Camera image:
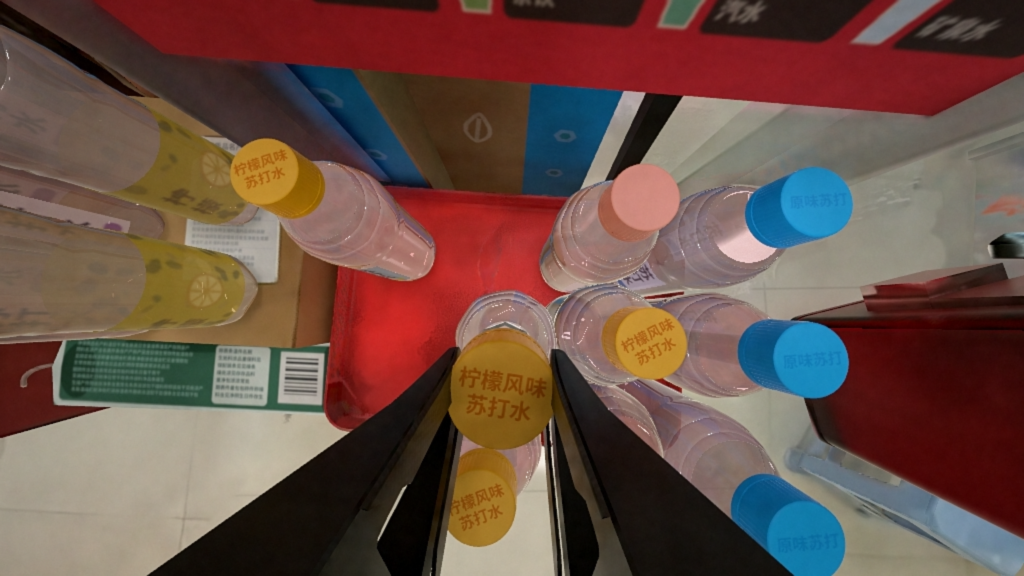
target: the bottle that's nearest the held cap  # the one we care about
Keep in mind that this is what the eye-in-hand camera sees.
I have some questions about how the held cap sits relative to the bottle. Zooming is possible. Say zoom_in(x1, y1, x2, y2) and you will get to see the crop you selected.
zoom_in(400, 310, 560, 470)
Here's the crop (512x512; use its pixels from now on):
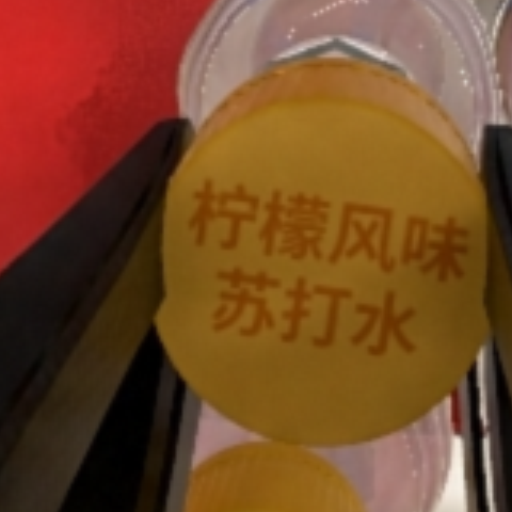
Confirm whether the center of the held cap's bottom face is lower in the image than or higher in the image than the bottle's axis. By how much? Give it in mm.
3.6 mm lower
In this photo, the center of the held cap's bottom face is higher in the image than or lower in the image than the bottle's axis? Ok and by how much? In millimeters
3.6 mm lower
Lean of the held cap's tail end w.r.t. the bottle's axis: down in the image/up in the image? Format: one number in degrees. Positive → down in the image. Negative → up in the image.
5.2
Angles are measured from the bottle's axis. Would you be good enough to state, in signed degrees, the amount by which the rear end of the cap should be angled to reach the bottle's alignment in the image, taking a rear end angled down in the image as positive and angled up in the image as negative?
-5.2°
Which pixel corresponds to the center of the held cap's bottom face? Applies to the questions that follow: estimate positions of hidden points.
(329, 209)
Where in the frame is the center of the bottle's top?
(332, 137)
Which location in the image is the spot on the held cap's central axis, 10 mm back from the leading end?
(326, 241)
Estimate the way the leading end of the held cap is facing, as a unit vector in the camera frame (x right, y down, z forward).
[0.00, -0.01, 1.00]
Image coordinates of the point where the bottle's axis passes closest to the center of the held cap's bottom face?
(325, 174)
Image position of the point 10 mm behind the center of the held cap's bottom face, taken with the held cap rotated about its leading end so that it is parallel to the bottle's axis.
(326, 231)
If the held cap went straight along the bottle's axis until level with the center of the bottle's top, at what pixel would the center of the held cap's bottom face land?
(335, 165)
